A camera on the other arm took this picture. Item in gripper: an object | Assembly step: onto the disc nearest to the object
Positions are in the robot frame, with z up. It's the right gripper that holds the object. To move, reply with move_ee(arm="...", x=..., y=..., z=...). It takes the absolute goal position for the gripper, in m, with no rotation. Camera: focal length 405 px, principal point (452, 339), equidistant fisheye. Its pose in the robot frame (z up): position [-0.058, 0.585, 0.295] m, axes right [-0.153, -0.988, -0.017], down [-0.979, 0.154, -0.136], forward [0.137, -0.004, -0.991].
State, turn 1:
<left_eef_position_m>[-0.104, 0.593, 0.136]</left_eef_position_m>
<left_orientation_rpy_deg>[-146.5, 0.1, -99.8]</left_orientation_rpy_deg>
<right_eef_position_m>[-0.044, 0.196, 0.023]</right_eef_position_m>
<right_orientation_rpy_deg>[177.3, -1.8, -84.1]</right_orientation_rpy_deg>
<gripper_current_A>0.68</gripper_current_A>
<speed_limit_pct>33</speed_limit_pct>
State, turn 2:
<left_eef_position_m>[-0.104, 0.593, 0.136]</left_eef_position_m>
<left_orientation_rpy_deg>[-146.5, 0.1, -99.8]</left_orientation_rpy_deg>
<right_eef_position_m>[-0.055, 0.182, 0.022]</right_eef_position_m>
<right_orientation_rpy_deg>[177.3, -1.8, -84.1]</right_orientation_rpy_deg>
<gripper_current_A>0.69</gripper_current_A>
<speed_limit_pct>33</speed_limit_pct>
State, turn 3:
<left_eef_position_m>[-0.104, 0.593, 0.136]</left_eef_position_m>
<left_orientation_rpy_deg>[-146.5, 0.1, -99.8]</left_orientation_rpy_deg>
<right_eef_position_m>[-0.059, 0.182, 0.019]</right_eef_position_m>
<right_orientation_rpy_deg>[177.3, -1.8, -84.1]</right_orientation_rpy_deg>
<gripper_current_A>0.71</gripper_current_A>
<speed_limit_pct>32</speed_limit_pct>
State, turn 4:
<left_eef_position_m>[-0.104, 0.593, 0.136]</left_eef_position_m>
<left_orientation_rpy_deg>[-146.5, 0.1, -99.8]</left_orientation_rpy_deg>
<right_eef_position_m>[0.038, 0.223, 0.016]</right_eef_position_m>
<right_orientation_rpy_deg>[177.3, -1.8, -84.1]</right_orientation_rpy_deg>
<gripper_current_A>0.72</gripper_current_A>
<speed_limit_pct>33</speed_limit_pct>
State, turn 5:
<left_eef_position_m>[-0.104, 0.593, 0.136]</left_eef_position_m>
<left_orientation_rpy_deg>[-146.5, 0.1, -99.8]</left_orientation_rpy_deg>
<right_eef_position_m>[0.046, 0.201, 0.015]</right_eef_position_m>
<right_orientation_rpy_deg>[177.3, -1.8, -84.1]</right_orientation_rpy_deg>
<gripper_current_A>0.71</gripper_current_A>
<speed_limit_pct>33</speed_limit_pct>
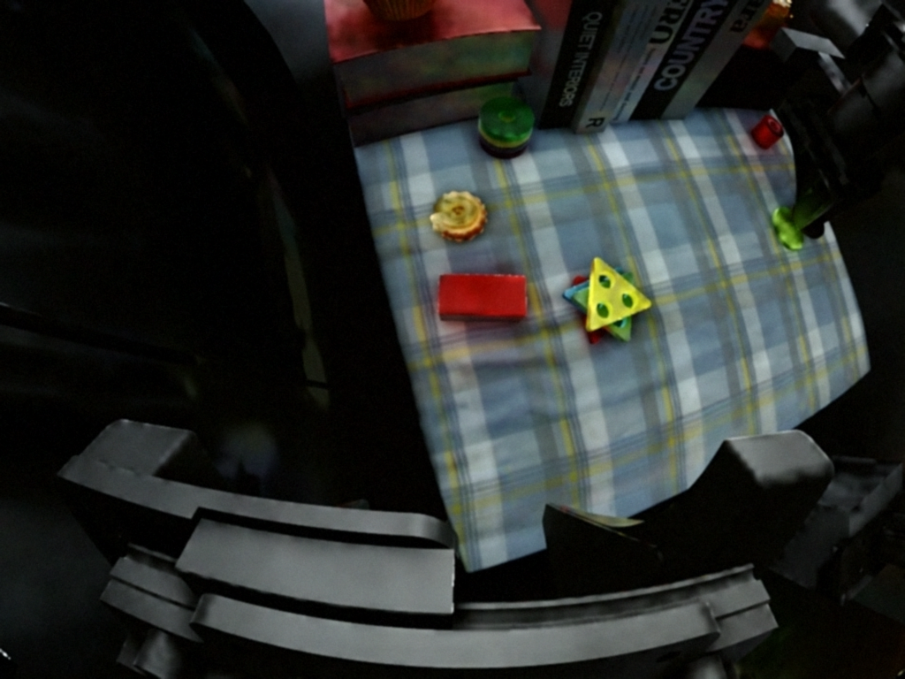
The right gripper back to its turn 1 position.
move_ee(arm="right", x=-0.044, y=0.196, z=0.023)
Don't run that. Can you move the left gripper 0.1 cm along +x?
move_ee(arm="left", x=-0.103, y=0.593, z=0.136)
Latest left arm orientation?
[-146.5, 0.1, -99.8]
